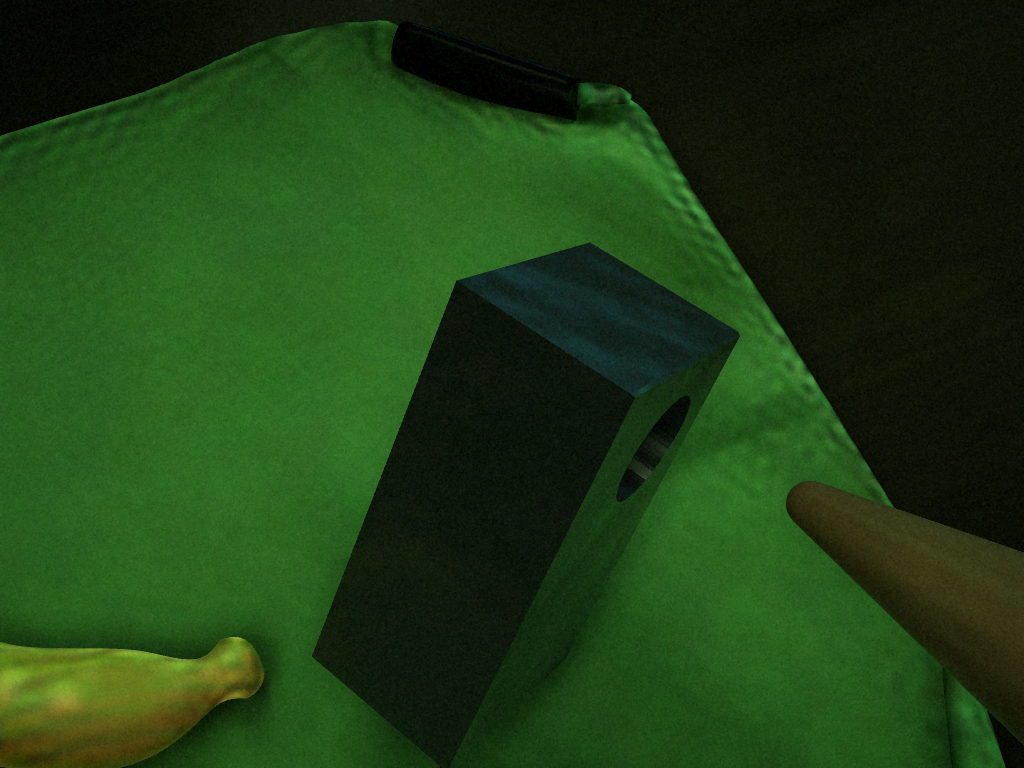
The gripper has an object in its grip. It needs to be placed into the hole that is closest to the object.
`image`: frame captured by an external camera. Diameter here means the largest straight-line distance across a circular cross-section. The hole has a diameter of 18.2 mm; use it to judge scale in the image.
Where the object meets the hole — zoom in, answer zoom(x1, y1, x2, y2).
zoom(424, 168, 1024, 768)
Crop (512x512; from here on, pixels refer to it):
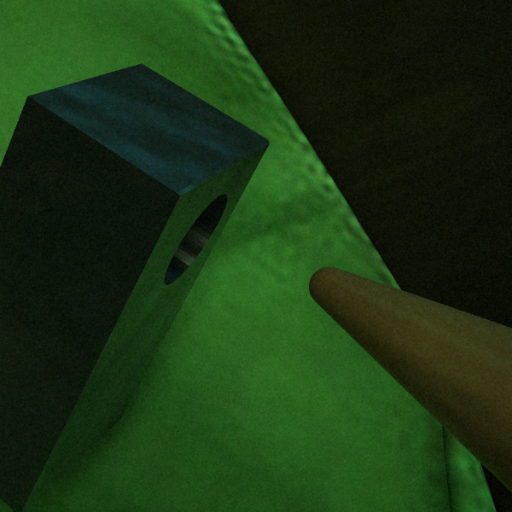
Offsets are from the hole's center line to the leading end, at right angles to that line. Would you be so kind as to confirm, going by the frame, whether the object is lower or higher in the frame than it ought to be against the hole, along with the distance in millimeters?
Higher, 5 mm
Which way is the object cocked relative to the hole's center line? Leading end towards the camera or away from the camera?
Away
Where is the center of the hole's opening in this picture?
[196, 239]
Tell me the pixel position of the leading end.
[312, 276]
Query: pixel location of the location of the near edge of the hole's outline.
[185, 234]
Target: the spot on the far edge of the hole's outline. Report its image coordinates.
[205, 244]
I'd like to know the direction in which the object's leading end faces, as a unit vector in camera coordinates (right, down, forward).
[-0.77, -0.50, 0.39]
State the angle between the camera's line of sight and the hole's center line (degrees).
78.4 degrees
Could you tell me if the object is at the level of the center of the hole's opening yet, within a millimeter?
No
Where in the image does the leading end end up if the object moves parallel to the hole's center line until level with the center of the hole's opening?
[213, 212]
